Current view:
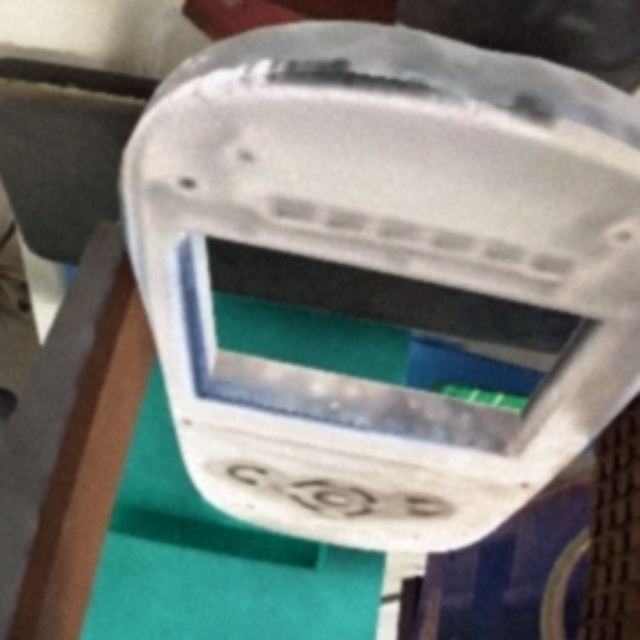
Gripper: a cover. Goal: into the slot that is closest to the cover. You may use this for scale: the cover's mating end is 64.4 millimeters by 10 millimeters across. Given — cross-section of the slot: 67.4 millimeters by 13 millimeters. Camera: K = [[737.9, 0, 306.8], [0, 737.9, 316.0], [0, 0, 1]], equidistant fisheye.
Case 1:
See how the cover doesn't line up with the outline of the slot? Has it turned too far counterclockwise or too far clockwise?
clockwise
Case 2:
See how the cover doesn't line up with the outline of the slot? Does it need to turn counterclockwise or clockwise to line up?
counterclockwise
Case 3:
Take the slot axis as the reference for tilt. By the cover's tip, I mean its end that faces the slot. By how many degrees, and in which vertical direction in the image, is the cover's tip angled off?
5.6° down
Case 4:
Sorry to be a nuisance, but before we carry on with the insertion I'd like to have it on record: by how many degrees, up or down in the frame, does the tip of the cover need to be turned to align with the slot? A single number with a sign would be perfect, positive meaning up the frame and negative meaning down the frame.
+5.6°
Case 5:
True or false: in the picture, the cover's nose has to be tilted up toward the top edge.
True
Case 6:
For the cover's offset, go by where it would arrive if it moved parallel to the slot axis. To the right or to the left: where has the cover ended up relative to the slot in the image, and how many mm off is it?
To the right, 34.1 mm
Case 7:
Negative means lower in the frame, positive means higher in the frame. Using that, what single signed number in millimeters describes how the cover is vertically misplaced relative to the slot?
-1.0 mm
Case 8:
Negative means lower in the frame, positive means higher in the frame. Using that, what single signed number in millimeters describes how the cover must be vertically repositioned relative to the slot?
+1.0 mm
